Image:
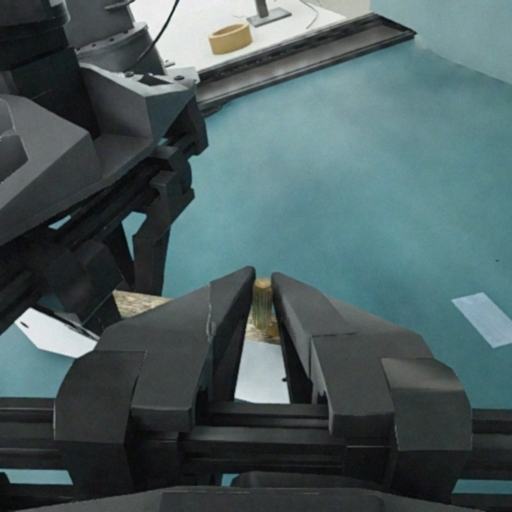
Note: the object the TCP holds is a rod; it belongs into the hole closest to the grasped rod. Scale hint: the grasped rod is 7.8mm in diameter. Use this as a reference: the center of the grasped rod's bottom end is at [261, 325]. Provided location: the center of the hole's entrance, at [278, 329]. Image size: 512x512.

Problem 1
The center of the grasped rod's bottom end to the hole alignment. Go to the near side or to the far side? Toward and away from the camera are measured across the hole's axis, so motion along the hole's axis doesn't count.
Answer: near side
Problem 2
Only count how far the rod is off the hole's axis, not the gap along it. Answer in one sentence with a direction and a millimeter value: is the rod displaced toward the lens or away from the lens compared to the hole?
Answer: It is displaced 3.9 mm away from the lens.
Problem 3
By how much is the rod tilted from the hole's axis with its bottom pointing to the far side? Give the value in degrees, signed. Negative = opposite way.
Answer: +6
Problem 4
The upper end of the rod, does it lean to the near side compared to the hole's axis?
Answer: yes
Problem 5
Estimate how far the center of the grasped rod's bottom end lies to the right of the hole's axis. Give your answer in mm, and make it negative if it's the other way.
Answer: -5.9
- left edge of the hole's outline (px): [268, 332]
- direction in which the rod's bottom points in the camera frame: [-0.02, 0.76, 0.65]
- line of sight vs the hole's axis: 43°
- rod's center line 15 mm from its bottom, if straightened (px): [252, 300]
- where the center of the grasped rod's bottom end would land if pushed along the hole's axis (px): [262, 327]
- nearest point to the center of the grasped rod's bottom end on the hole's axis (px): [277, 326]
